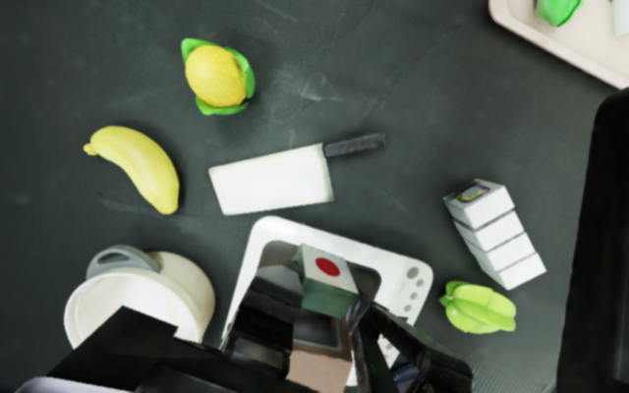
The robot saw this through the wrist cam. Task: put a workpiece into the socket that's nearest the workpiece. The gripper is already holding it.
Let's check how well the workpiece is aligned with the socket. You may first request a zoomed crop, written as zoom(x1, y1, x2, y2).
zoom(200, 203, 390, 393)
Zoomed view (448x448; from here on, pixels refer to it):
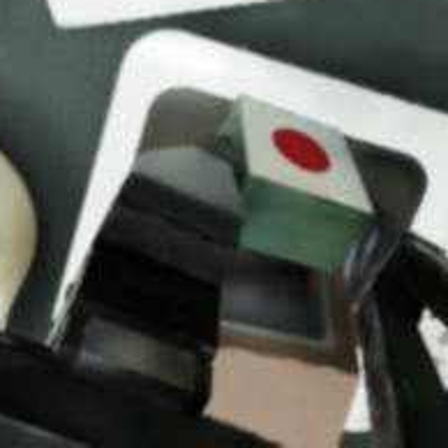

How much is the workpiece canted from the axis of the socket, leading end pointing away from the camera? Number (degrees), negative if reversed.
0.8

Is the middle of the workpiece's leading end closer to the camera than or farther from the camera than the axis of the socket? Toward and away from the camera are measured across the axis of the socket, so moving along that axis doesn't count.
Closer

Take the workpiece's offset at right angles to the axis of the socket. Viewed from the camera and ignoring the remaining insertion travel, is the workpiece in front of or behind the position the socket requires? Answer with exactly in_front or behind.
in_front

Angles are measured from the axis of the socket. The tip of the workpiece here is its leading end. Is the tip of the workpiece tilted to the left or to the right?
The tip is tilted to the left.

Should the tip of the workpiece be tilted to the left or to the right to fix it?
The tip should be tilted to the right.

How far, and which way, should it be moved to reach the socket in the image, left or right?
4.5 mm right

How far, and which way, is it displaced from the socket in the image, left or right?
4.5 mm left

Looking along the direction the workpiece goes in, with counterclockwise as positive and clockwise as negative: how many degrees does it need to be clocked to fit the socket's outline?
-9.4°

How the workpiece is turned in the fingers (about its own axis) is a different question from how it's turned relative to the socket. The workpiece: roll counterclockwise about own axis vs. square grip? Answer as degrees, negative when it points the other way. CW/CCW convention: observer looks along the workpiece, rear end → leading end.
9.1

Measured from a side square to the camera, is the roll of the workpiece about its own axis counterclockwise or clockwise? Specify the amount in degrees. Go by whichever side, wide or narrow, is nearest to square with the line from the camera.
26.9 deg counterclockwise
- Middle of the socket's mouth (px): (263, 278)
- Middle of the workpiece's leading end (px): (267, 208)
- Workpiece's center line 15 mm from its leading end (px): (290, 168)
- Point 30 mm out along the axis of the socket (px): (286, 197)
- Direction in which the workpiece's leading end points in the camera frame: [-0.44, 0.86, 0.26]

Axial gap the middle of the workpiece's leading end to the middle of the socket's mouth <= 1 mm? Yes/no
No
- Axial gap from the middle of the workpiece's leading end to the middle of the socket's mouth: 30.6 mm
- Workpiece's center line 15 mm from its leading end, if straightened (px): (280, 163)
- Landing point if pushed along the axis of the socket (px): (243, 294)
